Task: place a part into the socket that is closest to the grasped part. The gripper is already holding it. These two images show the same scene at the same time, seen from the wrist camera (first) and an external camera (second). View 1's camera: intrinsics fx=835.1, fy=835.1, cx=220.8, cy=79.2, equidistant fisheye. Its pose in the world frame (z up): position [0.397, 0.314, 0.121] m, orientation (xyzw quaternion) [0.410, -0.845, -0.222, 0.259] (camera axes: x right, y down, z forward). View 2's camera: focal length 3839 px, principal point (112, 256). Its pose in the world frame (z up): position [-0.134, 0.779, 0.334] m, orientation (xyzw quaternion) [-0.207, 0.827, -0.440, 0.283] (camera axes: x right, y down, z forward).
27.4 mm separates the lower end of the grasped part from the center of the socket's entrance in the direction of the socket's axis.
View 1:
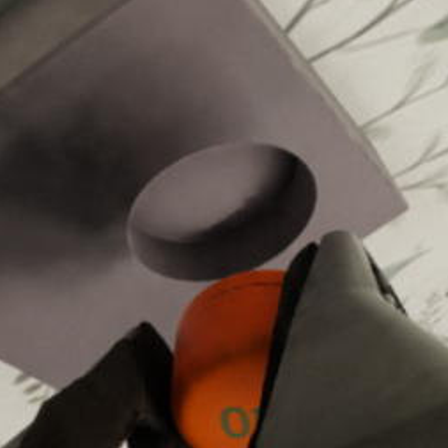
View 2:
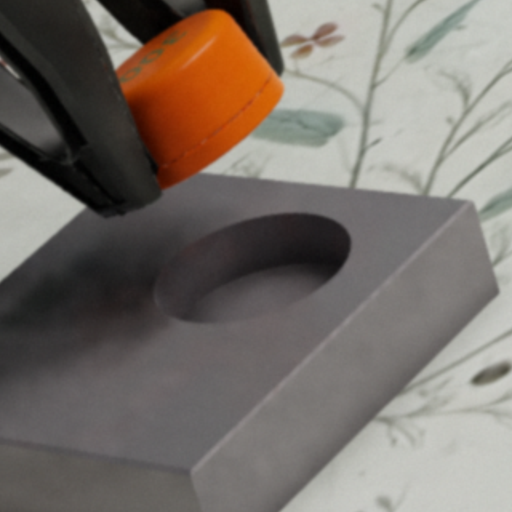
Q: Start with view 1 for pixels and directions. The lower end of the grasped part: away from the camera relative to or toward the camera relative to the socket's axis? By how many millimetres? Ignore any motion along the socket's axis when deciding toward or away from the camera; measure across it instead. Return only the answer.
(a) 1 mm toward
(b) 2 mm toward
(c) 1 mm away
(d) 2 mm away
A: d
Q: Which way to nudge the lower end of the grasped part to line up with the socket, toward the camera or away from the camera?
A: Toward
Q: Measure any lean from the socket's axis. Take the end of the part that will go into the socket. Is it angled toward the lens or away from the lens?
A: Away from the lens
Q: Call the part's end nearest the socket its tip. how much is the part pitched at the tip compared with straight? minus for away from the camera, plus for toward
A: -18.7°
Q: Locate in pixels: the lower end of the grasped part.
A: (267, 341)
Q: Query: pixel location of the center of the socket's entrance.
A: (223, 217)
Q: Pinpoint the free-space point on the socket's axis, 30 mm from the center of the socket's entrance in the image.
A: (271, 347)
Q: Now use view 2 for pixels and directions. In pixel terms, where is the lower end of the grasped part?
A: (214, 137)
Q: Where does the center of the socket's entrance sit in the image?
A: (251, 267)
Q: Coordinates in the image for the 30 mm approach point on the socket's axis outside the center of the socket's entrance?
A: (204, 120)
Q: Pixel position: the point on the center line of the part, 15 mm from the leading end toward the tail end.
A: (162, 69)
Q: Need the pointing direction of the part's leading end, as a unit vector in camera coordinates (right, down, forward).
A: [0.59, 0.77, 0.24]
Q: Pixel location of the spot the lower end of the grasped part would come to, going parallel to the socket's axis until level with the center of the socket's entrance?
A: (256, 271)
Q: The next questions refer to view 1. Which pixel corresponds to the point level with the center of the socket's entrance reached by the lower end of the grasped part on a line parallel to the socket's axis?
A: (224, 224)
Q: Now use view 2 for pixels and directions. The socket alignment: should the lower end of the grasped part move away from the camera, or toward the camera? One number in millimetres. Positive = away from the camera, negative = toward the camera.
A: 2
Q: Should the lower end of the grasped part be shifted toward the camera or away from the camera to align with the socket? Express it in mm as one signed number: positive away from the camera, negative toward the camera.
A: 2
